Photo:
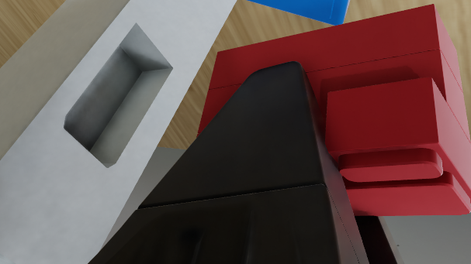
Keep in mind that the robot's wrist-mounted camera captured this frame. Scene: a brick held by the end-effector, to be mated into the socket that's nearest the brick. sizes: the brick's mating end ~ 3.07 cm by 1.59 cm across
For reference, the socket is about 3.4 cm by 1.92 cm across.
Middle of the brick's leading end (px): [223, 131]
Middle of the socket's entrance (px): [124, 92]
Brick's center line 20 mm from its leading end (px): [307, 121]
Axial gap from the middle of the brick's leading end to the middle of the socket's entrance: 35 mm
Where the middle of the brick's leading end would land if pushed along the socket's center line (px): [112, 134]
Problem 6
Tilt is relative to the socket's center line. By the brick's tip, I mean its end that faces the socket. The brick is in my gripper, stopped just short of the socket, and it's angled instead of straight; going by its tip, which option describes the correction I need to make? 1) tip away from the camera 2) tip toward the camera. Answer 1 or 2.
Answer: 1
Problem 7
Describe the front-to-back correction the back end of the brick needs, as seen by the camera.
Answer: Leaning toward the camera
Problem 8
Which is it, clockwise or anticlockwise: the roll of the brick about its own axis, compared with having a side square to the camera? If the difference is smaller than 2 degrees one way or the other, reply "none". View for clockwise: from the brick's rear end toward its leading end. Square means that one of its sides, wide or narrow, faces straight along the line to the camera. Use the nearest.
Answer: Clockwise
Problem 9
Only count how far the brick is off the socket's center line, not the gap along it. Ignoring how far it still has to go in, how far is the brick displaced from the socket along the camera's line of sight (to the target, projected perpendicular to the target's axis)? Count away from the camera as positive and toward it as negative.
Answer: -3 mm
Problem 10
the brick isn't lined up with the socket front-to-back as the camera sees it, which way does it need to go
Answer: back, away from the camera
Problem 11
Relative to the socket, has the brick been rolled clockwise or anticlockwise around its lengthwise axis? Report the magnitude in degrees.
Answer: 12 degrees anticlockwise
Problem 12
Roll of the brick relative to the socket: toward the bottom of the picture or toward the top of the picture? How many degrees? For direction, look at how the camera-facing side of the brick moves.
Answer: 12 degrees down
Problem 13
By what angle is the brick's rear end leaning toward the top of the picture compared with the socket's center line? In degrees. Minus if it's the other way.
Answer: 4
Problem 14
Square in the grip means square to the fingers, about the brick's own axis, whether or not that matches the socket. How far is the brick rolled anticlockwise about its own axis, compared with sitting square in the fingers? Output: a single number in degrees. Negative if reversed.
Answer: 12
